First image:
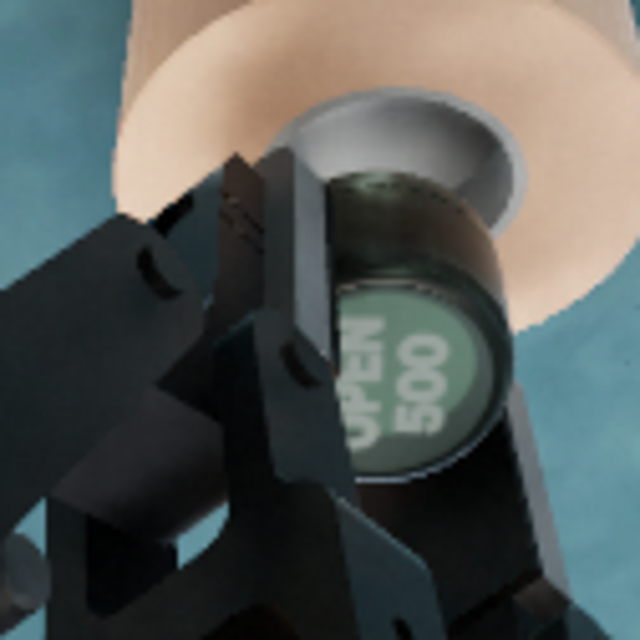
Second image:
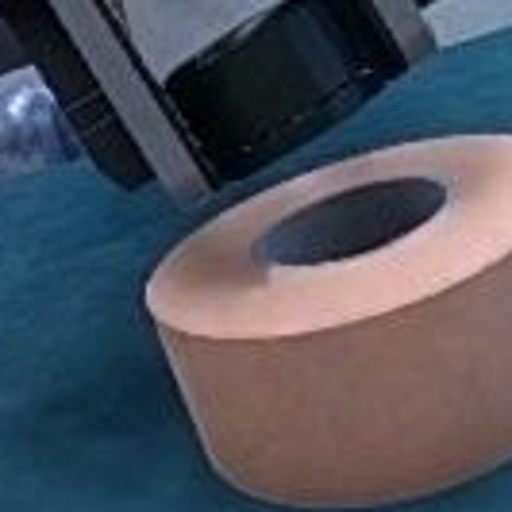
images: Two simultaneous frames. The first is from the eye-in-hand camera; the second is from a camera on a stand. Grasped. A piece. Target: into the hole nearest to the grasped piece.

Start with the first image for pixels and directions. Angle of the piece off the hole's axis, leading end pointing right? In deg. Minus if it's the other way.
-1.0
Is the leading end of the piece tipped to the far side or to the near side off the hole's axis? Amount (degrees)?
far side, 15.4 degrees
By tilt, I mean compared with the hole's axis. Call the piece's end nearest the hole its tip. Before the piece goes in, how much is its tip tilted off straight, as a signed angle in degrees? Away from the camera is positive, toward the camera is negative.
+15.4°
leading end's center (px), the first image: (375, 277)
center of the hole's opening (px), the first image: (391, 187)
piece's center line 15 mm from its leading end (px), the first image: (381, 357)
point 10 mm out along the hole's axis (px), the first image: (395, 248)
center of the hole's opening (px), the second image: (352, 219)
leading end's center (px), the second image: (305, 134)
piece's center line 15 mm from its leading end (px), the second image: (253, 51)
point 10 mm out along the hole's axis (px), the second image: (334, 161)
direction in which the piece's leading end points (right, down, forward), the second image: [0.52, 0.85, -0.08]
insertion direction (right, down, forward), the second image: [0.34, 0.94, 0.10]
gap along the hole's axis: 16 mm
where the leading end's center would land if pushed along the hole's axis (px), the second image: (335, 228)
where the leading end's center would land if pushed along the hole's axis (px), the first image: (369, 177)
